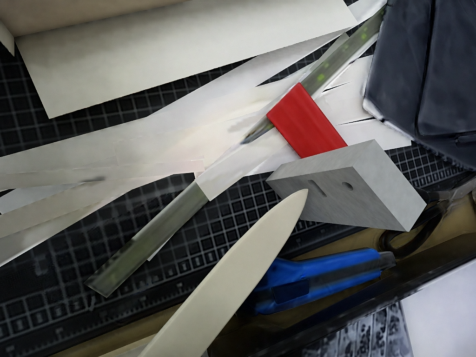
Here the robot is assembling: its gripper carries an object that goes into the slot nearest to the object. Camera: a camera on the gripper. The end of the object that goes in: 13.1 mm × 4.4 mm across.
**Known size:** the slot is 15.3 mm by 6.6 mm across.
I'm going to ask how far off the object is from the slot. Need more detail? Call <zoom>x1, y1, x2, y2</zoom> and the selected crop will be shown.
<zoom>230, 140, 340, 250</zoom>
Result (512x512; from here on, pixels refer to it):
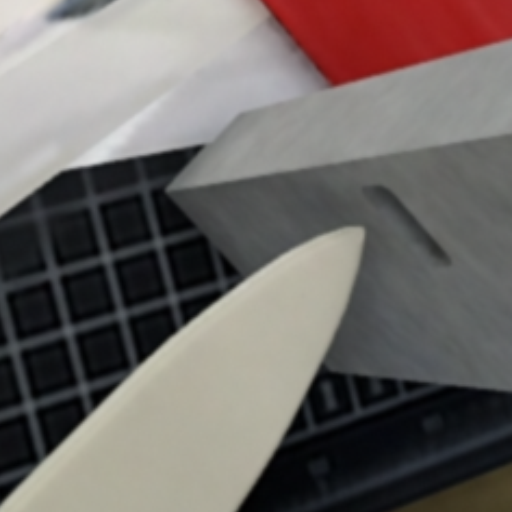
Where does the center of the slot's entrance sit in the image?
(406, 226)
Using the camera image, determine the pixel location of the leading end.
(358, 227)
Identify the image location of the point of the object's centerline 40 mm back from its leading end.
(175, 449)
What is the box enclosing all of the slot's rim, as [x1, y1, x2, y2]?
[362, 184, 451, 266]
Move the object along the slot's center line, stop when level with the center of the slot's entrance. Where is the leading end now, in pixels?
(371, 212)
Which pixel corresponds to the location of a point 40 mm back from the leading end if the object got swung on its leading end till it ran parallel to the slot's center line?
(171, 448)
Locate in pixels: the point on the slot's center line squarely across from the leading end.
(394, 241)
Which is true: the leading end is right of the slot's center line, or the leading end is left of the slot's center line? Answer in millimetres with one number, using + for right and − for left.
-4.7
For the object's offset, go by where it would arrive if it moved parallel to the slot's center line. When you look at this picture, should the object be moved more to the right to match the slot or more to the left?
right
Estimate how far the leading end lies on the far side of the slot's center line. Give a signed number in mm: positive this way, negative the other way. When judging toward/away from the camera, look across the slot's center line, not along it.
3.5
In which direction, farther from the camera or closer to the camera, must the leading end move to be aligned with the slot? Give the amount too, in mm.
closer, 3.5 mm
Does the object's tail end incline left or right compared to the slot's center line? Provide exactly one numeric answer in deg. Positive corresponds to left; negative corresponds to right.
-1
